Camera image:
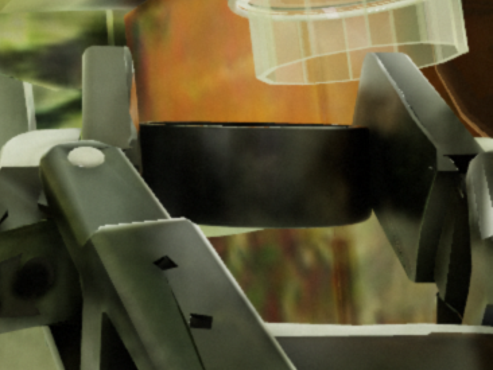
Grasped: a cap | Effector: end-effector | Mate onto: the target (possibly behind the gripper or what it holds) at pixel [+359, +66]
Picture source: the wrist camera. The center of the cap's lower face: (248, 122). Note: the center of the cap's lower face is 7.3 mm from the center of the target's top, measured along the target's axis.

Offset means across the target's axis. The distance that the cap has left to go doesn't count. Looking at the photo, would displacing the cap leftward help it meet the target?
No
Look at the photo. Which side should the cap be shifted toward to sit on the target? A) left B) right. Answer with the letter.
B
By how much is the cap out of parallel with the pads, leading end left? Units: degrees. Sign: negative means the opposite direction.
0.8
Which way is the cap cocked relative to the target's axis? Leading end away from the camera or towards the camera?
towards
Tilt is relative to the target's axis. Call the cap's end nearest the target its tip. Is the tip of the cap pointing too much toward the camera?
Yes
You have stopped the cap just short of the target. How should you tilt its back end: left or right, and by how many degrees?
Right, 6.9°
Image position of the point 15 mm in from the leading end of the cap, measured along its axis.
(247, 212)
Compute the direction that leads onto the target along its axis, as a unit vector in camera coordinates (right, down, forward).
[-0.08, -0.99, 0.13]
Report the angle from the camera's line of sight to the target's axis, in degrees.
80.7°
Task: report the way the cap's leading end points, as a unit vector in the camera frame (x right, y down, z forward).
[0.00, -1.00, -0.04]
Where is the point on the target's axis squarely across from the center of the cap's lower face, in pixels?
(365, 110)
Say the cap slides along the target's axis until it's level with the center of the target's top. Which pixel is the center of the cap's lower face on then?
(243, 79)
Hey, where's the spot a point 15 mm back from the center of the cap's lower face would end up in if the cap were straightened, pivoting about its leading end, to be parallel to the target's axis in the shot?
(257, 212)
